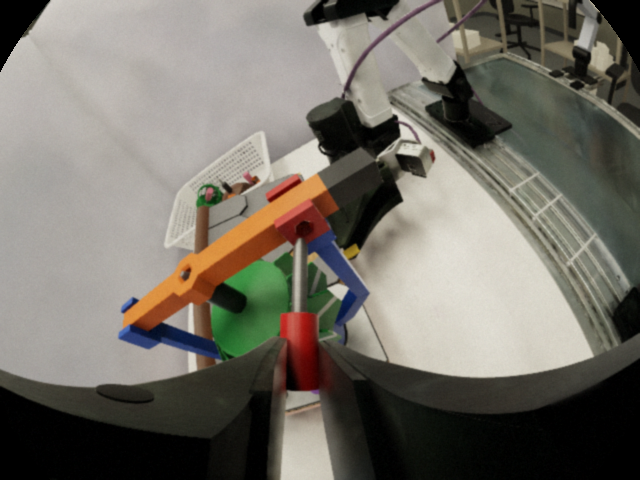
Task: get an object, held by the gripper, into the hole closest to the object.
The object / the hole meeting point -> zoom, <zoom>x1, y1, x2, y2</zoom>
<zoom>240, 200, 350, 310</zoom>
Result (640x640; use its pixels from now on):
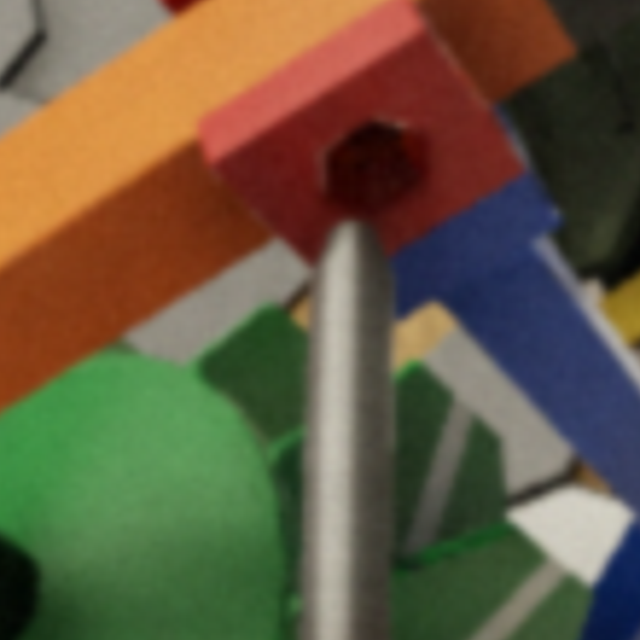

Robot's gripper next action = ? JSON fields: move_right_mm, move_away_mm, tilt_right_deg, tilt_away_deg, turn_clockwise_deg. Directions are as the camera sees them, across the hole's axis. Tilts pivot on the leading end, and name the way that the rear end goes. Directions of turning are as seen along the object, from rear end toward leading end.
{"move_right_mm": 3.0, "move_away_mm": -2.3, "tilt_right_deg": 21, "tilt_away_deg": -13, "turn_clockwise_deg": 0}
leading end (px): (353, 229)
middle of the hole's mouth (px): (373, 168)
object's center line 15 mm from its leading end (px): (349, 425)
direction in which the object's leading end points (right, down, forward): [-0.01, -0.90, 0.44]
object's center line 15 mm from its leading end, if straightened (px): (416, 385)
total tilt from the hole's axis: 25°
